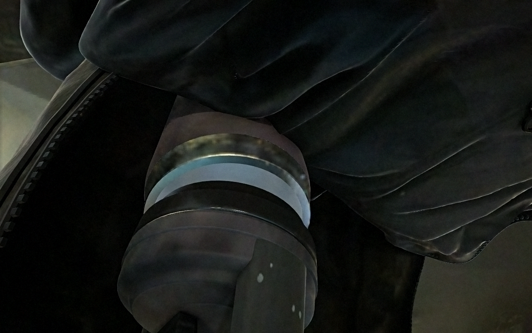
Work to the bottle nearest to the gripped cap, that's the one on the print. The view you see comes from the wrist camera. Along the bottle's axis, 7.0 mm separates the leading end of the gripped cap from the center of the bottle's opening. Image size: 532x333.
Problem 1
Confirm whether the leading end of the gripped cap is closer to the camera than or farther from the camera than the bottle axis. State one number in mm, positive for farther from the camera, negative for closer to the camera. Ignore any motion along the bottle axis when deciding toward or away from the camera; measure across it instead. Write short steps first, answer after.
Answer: Leading end at [229, 236], bottle at [229, 223]
Gap along the axis ≈ 7.0 mm
Pushed straight in, it lands at [229, 225]
Its miss has a component of 1.3 px farther from the camera
Scale that way ≈ 1.5 px/mm
Offset = 1.3 / 1.5 = 0.9 mm
Answer: +0.9
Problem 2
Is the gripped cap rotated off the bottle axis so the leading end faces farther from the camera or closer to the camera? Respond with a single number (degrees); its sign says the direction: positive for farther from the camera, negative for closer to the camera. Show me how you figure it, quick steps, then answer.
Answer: If it were straight, the gripped cap would be seen about 48° from end-on
It's seen about 54° from end-on
Its rear end leans 54 - 48 = 6° farther from the camera, so its leading end points closer to the camera
Answer: -6
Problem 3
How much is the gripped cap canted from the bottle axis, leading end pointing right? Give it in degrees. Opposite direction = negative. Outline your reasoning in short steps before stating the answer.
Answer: Leading end at [229, 236]
30 mm back along its center line: [217, 300]
If it were straight, that would be at [228, 296]
The difference has a component of 11.5 px left
At about 2.65 px/mm, that's 11.5 / 2.65 = 4.3 mm
Its rear end leans asin(4.3 / 30) = 8° that way, so its leading end points right
Answer: +8
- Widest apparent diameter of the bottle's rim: 150 px
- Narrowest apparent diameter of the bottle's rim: 107 px
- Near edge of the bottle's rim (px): [230, 162]
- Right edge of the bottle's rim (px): [302, 223]
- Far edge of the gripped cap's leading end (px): [230, 276]
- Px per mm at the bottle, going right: 2.1
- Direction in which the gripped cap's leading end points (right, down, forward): [0.07, -0.65, 0.76]
